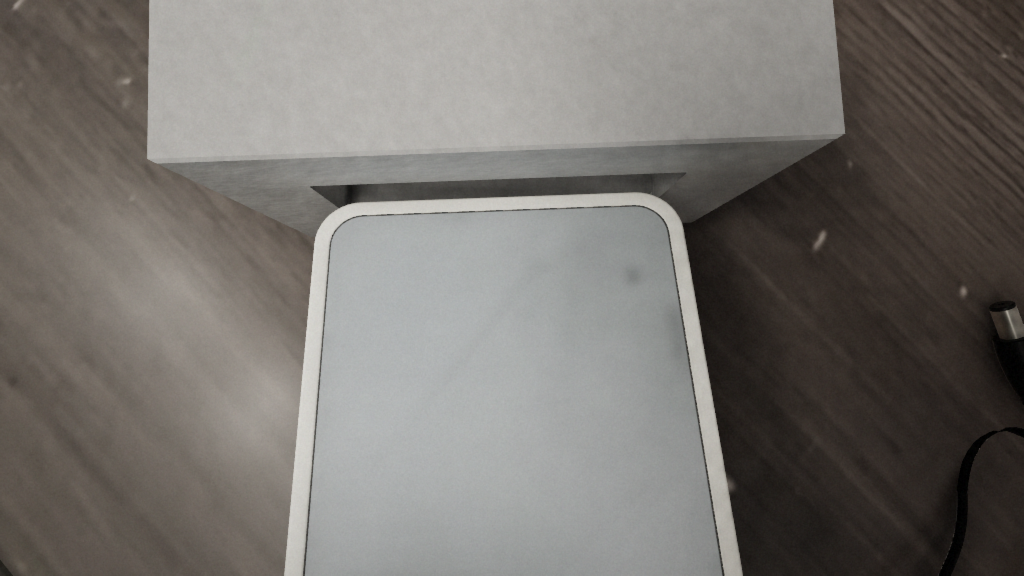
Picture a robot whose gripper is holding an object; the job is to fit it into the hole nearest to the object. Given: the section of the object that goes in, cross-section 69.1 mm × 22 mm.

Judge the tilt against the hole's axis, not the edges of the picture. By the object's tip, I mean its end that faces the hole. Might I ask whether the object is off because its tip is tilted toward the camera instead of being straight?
No
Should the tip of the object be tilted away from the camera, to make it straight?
No
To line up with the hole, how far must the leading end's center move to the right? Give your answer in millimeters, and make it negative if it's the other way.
0
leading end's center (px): (499,221)
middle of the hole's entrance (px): (500,195)
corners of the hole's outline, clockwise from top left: (308,186), (687,172), (652,202), (347,214)
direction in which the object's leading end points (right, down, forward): [-0.04, -0.94, 0.34]
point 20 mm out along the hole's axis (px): (503,290)
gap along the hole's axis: 5 mm
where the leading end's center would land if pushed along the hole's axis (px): (498,195)
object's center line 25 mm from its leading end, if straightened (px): (504,340)
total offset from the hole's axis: 0 mm
